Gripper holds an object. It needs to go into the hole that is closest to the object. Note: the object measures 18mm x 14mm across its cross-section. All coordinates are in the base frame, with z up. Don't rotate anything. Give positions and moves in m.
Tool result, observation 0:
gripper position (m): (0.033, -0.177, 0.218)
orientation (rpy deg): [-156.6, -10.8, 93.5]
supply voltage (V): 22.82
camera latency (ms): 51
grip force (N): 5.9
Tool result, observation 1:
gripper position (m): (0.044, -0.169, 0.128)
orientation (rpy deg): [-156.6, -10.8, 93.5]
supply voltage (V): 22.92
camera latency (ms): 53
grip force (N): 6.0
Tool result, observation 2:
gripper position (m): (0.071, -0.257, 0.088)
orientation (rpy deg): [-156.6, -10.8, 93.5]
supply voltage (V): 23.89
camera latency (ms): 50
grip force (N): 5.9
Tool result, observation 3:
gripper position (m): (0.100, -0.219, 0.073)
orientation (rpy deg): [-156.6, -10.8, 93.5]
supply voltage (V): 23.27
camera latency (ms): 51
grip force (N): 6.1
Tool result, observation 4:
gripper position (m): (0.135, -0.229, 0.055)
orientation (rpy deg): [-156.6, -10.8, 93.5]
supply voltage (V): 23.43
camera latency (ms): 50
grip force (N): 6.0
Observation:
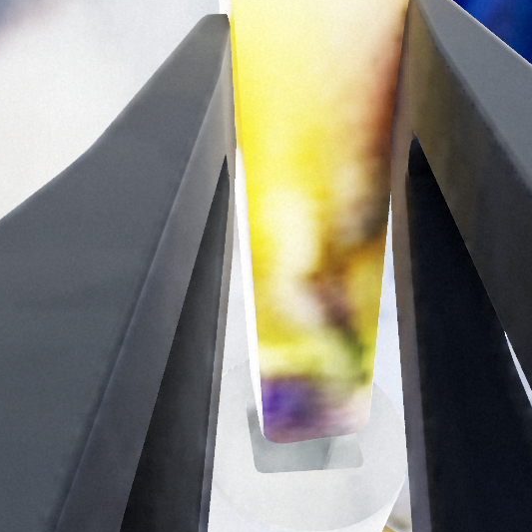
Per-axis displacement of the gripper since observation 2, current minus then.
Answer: (0.064, 0.028, -0.033)

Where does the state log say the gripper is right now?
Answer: (0.135, -0.229, 0.055)
